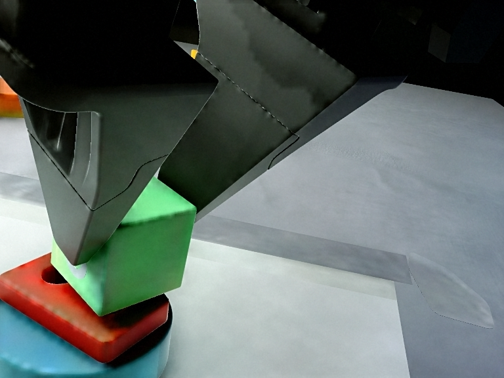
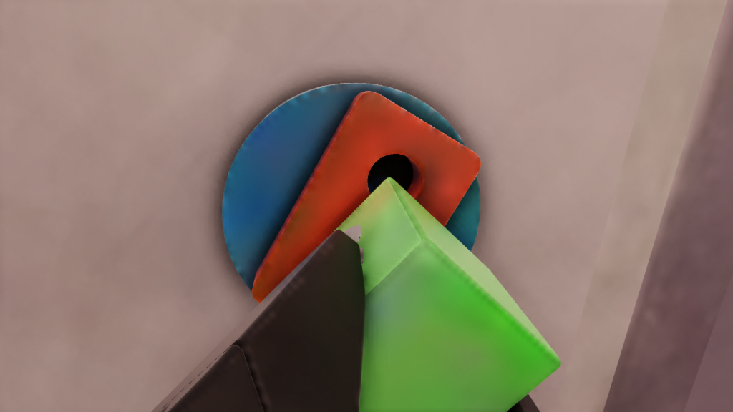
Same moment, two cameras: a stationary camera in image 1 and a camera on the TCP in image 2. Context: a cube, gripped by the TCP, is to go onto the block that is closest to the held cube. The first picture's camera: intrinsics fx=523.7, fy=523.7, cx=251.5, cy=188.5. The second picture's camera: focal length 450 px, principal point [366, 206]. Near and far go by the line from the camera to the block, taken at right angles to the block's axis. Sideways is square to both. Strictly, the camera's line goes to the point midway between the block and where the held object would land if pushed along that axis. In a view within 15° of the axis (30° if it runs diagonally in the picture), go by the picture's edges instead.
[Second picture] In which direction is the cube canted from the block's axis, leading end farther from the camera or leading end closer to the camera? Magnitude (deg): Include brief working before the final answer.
If it were straight, the cube would be seen about 26° from end-on
It's seen about 29° from end-on
Its back end leans 29 - 26 = 3° farther from the camera, so its leading end points closer to the camera
Final answer: closer, 3°
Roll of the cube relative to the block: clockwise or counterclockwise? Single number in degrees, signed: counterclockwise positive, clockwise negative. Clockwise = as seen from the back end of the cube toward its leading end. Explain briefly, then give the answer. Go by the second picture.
Across its leading end, its midline runs from [337, 324] to [442, 224]
Matched to the block, that would run from [350, 332] to [428, 214]
So it's rolled about 13° clockwise
Final answer: -13
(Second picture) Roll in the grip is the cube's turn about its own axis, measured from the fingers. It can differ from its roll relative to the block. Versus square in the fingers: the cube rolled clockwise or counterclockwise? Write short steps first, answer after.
Across its leading end, its midline runs from [337, 324] to [442, 224]
Square in the fingers, that would run from [339, 326] to [440, 222]
So it's rolled about 2° clockwise
Final answer: clockwise
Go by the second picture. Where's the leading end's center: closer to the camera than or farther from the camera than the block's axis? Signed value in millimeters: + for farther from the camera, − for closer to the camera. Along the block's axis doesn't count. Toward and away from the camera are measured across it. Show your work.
The second picture: leading end at [388, 275], block at [367, 229]
The first picture: leading end at [116, 276], block at [84, 287]
Let g be the gap along the axis, d the offset away from the second picture's camera, and s the offset to the right in the second picture
s ≈ -0.2 mm
In the second picture it looks 9.3 mm out along the axis: 0.34 g + 0.94 d = 9.3
In the first picture it looks 3.0 mm out along the axis: 0.83 g + 0.09 d + 0.55 s = 3.0
Solving: g = 2.8 mm, d = 8.9 mm
Final answer: +8.9
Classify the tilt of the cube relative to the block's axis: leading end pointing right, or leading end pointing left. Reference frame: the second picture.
right
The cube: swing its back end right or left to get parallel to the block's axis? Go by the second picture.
right
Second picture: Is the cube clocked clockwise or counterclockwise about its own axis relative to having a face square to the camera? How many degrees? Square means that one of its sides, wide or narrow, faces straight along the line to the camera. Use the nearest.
counterclockwise, 29°
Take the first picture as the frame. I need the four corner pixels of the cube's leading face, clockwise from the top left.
[49, 263], [130, 241], [182, 288], [98, 318]
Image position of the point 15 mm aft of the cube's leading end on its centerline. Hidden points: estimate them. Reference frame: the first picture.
[122, 231]
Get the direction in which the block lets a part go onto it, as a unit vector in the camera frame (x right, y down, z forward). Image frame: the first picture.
[-0.15, 0.92, 0.37]
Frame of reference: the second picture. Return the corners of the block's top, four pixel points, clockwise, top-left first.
[366, 84], [488, 159], [367, 352], [245, 299]
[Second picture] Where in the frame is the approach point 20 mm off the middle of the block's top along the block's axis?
[388, 273]
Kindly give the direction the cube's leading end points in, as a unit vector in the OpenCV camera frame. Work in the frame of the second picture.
[-0.10, -0.32, 0.94]
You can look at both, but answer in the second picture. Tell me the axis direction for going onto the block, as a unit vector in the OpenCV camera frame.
[-0.15, -0.26, 0.95]
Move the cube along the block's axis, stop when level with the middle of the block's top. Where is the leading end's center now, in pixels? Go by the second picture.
[385, 269]
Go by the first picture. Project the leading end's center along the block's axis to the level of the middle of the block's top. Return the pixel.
[116, 284]
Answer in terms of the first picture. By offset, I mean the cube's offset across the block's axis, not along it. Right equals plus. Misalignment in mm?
8.7 mm
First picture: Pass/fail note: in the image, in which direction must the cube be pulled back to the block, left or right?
Left
